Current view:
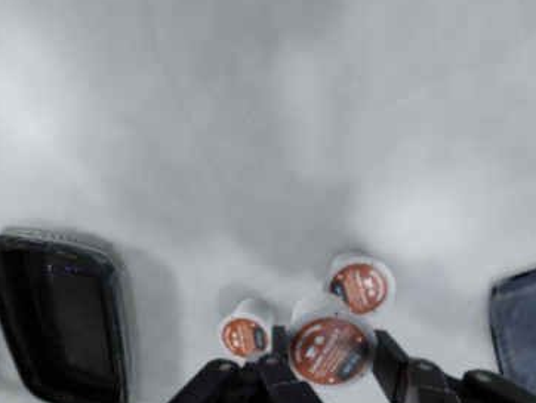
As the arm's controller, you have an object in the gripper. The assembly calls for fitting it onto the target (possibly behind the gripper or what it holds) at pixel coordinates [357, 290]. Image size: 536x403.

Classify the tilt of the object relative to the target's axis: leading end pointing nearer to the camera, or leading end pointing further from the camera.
further
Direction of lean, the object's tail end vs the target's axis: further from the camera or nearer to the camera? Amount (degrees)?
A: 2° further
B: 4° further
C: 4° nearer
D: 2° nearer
C
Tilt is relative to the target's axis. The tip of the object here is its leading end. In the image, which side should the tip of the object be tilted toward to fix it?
Right
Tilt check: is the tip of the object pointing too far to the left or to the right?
left
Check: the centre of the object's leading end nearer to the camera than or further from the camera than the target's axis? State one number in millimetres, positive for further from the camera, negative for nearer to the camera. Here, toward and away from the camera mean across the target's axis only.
3.1
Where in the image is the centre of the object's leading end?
(320, 317)
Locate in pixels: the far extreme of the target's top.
(359, 316)
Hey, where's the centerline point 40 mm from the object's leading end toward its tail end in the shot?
(327, 348)
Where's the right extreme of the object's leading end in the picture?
(349, 314)
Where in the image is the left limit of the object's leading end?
(292, 320)
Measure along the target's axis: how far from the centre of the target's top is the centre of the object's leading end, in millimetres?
Can't tell exactly from this far: about 21 to 45 mm. A closer look would help.
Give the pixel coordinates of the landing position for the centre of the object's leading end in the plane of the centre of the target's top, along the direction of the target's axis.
(321, 296)
